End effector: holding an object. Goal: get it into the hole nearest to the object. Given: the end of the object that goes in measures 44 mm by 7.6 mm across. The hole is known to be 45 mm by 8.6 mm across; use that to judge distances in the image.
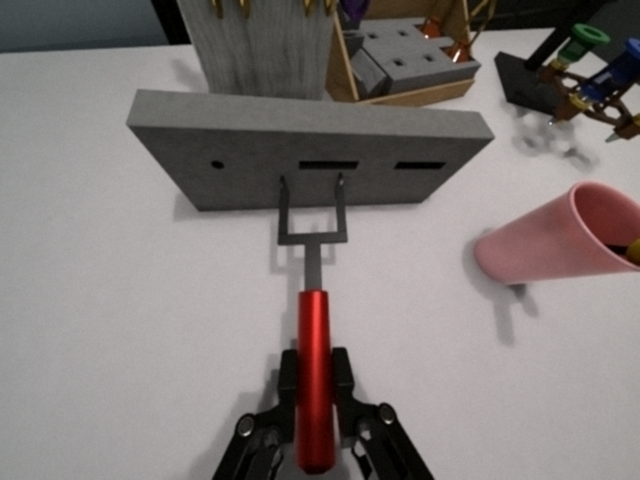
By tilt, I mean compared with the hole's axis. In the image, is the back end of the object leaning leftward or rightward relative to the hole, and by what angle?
Leftward, 6°
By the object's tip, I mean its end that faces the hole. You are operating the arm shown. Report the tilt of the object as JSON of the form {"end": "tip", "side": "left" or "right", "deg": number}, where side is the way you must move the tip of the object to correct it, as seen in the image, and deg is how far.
{"end": "tip", "side": "left", "deg": 6}
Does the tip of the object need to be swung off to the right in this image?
No.
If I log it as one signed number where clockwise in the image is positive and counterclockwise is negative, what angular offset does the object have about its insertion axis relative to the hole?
-11°
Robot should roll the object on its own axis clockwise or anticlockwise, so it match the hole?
clockwise
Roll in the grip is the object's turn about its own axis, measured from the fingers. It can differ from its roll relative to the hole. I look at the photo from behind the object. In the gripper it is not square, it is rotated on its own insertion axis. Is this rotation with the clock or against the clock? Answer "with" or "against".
against
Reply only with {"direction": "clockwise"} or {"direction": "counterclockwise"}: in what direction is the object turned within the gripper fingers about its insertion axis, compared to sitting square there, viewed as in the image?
{"direction": "counterclockwise"}
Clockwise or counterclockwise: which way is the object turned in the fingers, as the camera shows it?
counterclockwise
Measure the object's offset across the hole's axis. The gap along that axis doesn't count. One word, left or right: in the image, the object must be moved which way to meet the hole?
right
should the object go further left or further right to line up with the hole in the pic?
further right
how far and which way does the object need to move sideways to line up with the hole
13.9 mm right
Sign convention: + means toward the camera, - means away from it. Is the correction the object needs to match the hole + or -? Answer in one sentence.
The correction is -.
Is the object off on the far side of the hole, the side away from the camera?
No
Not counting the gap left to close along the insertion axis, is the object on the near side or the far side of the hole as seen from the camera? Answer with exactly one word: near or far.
near
